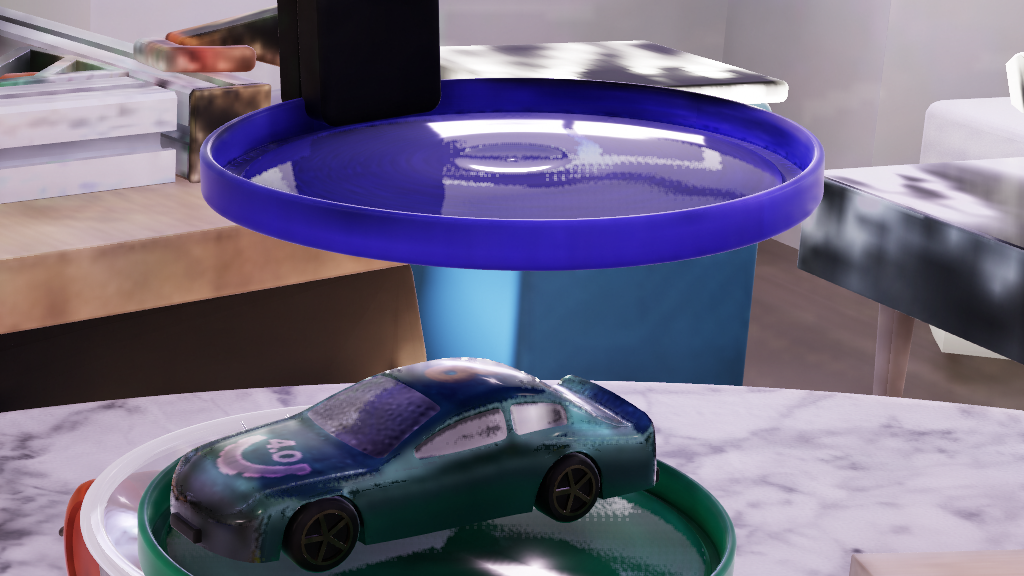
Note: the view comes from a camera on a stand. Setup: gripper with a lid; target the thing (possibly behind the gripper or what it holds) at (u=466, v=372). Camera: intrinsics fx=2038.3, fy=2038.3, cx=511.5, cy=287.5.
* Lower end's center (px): (511, 188)
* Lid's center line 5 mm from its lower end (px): (511, 153)
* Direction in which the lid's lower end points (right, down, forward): [-0.01, 0.95, 0.30]
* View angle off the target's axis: 72°
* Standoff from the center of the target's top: 24.8 mm
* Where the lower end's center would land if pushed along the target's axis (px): (499, 354)

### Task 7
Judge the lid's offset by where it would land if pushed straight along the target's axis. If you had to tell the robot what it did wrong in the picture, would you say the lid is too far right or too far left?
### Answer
I'd say it's too far right.

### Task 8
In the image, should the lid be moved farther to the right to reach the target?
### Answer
No

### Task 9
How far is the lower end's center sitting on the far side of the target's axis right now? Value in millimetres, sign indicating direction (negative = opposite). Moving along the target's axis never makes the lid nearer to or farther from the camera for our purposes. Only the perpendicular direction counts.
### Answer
9.1

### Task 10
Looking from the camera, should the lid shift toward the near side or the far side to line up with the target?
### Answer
Near side

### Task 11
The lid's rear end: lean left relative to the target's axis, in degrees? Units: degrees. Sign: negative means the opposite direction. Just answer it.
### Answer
4

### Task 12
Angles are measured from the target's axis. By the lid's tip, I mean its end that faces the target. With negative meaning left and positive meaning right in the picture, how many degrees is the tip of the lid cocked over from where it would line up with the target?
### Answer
4°

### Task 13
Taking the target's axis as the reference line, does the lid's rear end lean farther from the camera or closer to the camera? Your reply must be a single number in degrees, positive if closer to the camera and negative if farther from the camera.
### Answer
1

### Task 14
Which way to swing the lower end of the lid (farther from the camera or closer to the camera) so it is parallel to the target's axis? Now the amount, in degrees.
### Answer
Closer, 1°
